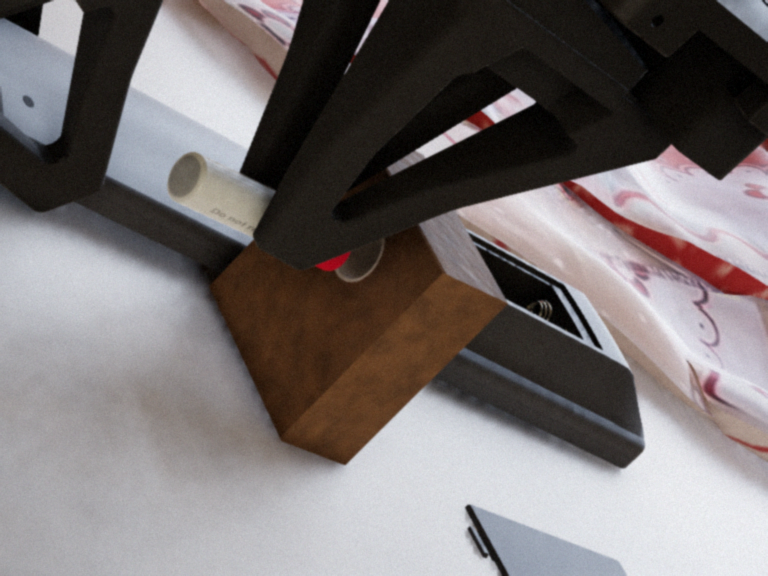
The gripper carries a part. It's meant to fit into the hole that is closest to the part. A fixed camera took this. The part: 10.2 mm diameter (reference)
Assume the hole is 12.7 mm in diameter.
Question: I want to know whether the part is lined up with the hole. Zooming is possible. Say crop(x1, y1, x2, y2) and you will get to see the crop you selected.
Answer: crop(190, 140, 450, 400)
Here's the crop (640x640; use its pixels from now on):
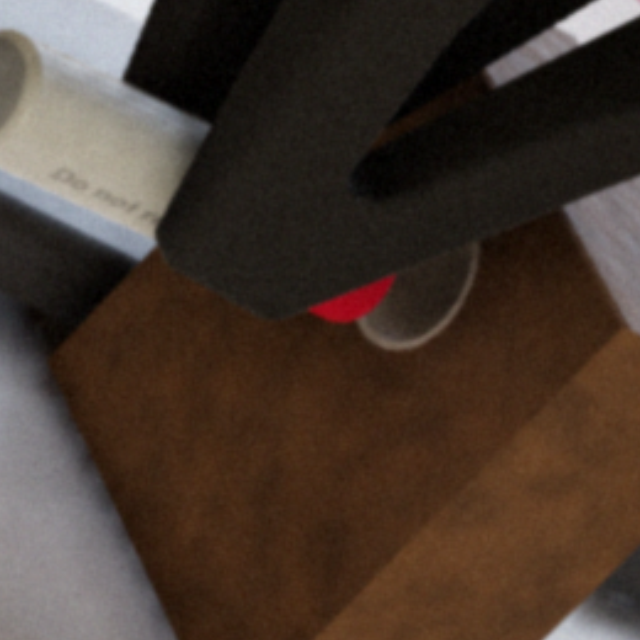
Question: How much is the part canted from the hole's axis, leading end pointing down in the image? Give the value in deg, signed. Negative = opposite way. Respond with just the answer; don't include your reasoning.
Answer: 0
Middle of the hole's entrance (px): (415,268)
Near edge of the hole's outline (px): (462,290)
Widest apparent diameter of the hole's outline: 154 px
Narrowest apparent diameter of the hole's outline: 104 px
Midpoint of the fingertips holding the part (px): (182,230)
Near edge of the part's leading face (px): (405,286)
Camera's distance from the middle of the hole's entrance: 54.9 cm
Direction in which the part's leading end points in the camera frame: [0.65, 0.30, 0.69]
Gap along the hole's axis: 4.7 mm
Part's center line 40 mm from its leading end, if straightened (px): (21,109)
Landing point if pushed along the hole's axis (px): (406,286)
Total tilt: 1°
